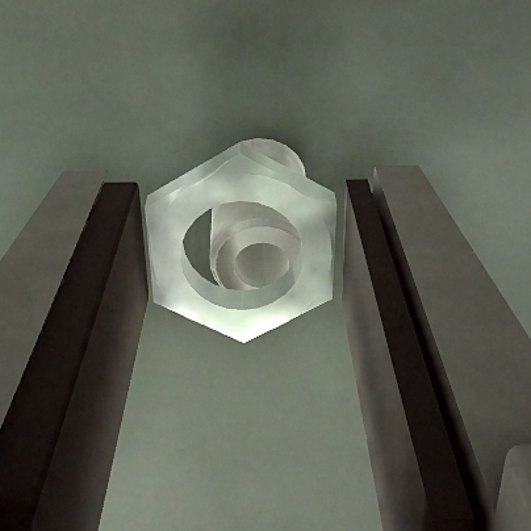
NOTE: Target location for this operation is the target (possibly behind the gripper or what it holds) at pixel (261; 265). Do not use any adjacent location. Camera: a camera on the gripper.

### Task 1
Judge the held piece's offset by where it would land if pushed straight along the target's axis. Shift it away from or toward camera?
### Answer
Away
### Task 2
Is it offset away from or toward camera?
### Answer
Toward
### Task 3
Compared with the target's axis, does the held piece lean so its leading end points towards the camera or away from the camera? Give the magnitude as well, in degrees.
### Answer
Away, 7 deg
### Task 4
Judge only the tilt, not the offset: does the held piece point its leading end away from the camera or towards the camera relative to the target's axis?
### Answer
Away
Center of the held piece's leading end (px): (241, 239)
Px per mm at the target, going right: 9.5
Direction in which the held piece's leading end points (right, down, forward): [-0.01, -0.57, 0.82]
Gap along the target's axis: 5 mm
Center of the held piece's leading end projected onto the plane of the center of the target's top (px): (242, 213)
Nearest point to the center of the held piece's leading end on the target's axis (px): (262, 292)
